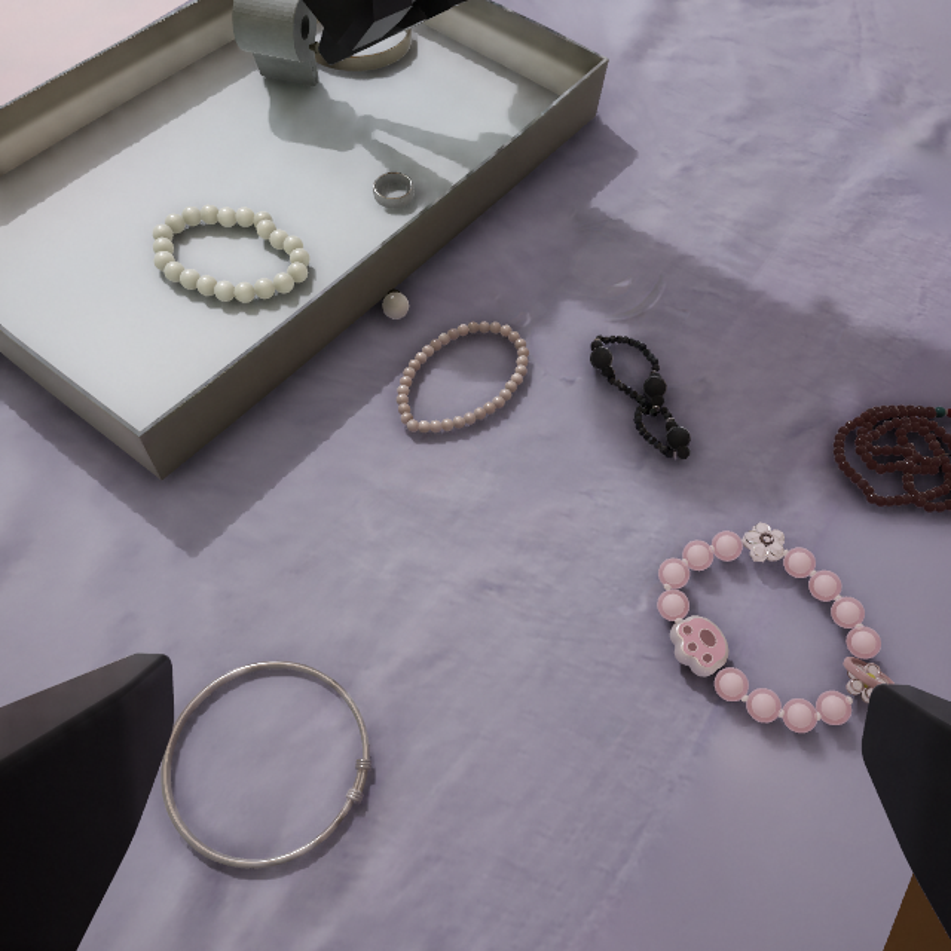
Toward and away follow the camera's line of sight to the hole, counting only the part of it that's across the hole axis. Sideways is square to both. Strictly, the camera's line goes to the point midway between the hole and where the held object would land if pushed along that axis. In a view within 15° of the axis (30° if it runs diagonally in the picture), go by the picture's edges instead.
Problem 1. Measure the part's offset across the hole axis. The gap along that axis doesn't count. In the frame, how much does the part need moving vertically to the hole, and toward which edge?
9.4 mm, toward the top edge
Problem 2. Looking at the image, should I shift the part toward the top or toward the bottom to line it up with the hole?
Shift it toward the top of the image.
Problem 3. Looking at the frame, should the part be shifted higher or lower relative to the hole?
Higher
